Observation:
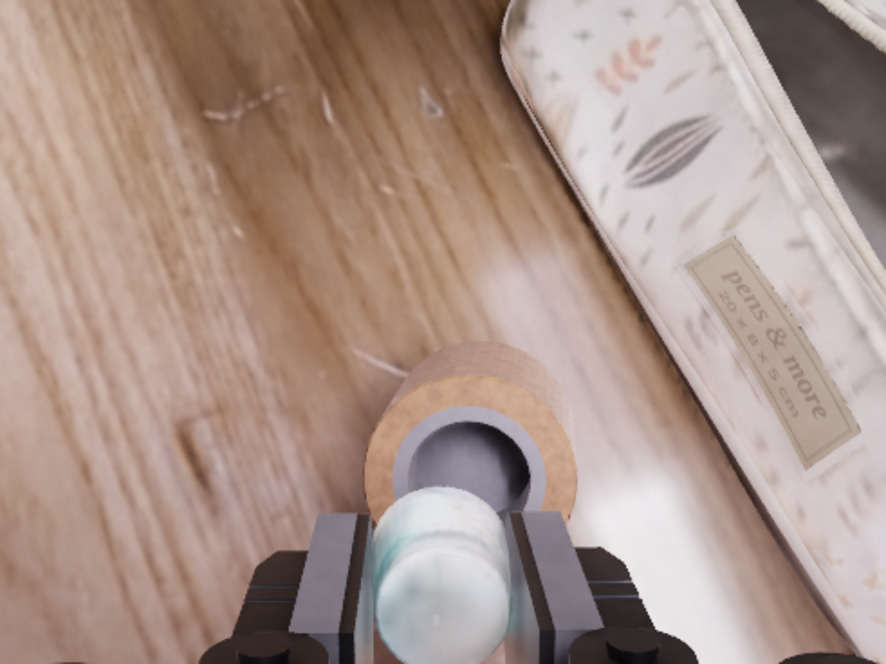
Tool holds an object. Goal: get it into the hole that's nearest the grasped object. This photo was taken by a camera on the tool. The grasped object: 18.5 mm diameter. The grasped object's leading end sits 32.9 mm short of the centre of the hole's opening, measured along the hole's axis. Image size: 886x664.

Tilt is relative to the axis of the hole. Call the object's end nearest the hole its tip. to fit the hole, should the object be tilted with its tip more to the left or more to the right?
right
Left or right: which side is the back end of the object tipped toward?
Right
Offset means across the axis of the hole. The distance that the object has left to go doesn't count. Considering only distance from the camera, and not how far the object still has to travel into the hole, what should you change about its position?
Move it closer to the camera
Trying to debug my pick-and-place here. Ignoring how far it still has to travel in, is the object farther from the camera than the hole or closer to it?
Farther
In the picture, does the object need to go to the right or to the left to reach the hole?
It needs to go to the right.
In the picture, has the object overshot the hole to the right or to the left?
It has overshot to the left.
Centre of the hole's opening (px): (468, 481)
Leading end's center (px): (439, 552)
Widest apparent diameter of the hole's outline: 123 px
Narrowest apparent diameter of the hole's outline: 117 px
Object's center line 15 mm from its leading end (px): (442, 596)
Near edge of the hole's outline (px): (484, 423)
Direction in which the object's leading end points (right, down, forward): [-0.03, -0.24, 0.97]
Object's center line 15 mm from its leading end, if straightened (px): (428, 595)
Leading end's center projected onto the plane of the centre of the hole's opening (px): (459, 482)
